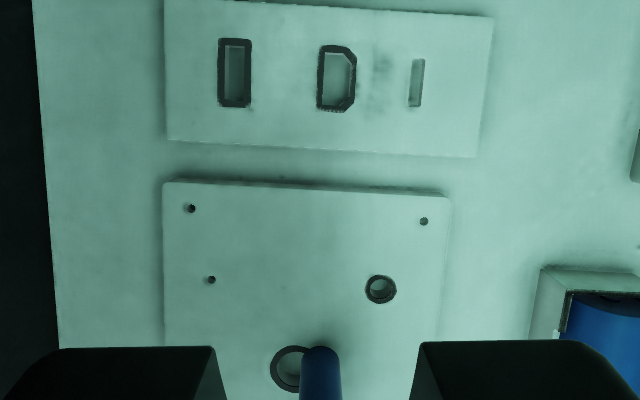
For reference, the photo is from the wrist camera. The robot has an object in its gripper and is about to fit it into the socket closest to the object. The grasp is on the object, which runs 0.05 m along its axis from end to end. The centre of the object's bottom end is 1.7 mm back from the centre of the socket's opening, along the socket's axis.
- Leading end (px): (320, 362)
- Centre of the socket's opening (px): (296, 369)
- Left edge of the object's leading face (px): (300, 362)
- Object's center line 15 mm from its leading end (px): (320, 384)
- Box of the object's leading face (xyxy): [301, 345, 339, 380]
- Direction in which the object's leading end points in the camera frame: [-0.01, -0.20, 0.98]
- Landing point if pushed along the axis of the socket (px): (320, 360)
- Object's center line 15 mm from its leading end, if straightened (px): (320, 385)
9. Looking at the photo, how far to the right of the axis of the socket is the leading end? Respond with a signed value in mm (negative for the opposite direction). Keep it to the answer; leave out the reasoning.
10
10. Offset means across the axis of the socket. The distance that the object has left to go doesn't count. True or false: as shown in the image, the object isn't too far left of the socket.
True
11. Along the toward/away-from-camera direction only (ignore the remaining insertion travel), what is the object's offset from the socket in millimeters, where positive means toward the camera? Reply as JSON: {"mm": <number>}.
{"mm": 5}
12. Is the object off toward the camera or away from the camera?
toward the camera
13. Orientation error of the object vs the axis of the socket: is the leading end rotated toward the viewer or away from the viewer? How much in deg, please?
1° away
